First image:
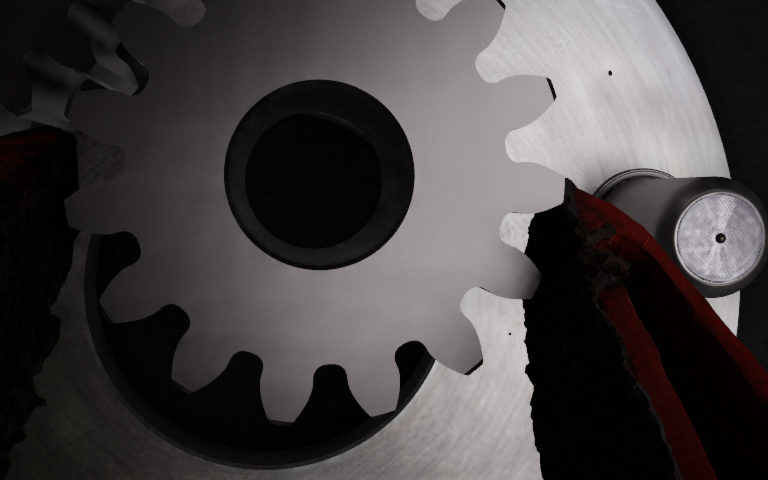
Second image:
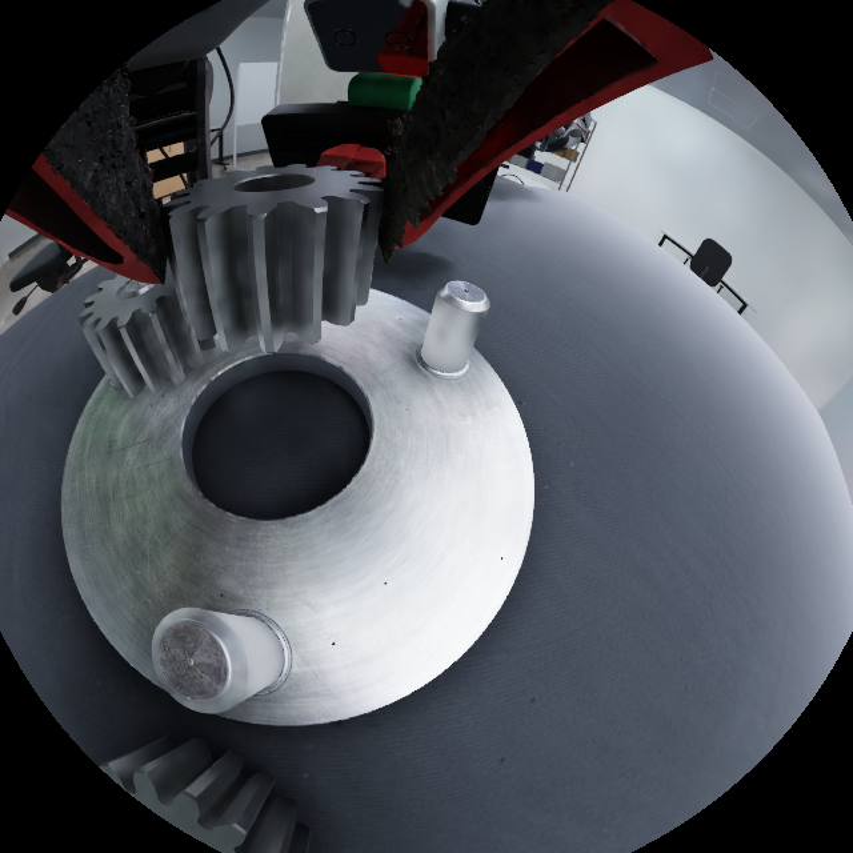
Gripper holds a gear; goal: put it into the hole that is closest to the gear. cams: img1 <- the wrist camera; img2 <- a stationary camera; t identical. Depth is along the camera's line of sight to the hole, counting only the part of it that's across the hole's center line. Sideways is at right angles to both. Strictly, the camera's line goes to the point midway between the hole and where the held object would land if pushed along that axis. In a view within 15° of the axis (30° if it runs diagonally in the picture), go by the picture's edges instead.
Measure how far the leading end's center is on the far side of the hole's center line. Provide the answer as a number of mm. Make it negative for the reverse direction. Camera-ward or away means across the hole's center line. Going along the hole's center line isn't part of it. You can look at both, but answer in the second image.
+14.7
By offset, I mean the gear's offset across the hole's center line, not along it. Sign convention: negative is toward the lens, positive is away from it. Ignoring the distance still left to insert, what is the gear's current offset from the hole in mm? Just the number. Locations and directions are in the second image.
14.7
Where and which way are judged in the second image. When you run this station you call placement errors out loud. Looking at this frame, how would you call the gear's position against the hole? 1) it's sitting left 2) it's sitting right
2
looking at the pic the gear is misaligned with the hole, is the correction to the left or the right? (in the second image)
to the left
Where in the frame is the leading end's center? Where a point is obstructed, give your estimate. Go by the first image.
(313,180)
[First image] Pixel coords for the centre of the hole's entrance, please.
(268,287)
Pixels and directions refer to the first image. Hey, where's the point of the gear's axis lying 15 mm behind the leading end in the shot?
(317,177)
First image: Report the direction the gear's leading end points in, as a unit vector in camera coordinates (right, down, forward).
[-0.10, -0.05, 0.99]
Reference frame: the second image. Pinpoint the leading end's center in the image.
(275,292)
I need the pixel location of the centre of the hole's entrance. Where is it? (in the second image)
(272,420)
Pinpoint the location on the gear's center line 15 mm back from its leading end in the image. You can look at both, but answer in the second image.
(272,230)
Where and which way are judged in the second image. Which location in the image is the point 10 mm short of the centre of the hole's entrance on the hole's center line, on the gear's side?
(265,394)
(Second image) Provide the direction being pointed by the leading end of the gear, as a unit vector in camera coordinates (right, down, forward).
[-0.22, 0.58, 0.79]
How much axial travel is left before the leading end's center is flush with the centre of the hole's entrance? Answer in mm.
26.9 mm
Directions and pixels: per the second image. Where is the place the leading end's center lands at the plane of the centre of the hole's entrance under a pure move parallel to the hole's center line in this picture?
(285,374)
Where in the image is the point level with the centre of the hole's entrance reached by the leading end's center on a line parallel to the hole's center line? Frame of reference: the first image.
(312,183)
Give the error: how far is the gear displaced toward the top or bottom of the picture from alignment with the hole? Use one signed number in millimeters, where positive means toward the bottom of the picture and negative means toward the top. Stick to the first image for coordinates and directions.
-14.6 mm
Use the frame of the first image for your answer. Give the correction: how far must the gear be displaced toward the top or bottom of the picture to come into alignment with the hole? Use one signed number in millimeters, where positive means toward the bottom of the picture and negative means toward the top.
+14.6 mm
